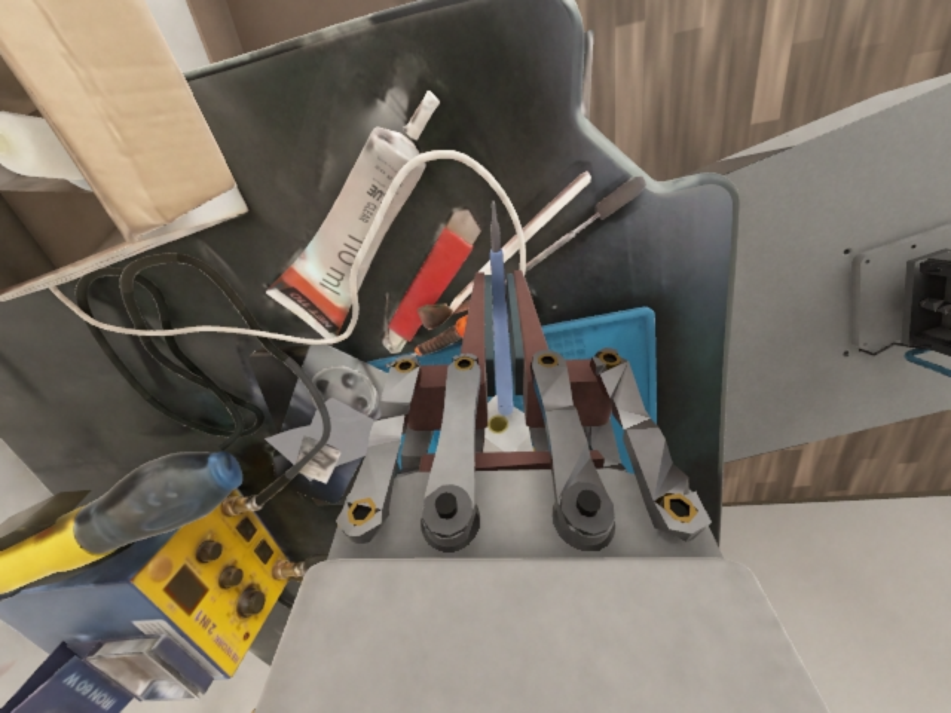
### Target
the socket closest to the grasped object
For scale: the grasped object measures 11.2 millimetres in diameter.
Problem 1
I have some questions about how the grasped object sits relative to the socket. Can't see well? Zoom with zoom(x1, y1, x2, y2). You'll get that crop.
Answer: zoom(430, 320, 580, 470)
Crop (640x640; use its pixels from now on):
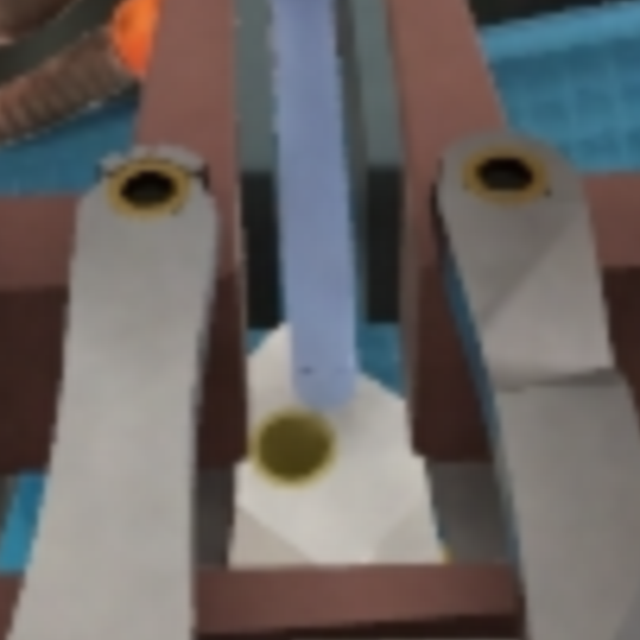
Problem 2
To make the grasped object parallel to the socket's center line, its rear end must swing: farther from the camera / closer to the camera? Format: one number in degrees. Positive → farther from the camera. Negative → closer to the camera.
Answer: -1
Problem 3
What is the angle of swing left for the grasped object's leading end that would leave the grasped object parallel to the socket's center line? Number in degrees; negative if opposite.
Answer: -1
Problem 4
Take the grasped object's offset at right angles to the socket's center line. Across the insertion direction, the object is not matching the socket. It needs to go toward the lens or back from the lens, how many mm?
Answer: Toward the lens, 8 mm.
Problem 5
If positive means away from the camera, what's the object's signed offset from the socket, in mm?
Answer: +8 mm
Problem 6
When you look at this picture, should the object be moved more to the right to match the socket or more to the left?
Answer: left
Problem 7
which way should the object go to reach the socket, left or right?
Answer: left
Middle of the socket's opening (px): (293, 447)
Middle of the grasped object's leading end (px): (324, 386)
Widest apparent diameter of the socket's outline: 72 px
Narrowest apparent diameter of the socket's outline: 64 px
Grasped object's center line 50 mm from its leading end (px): (312, 187)
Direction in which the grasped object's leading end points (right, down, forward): [0.10, 0.67, 0.74]
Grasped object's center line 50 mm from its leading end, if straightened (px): (307, 193)
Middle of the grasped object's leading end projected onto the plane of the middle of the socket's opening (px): (326, 400)
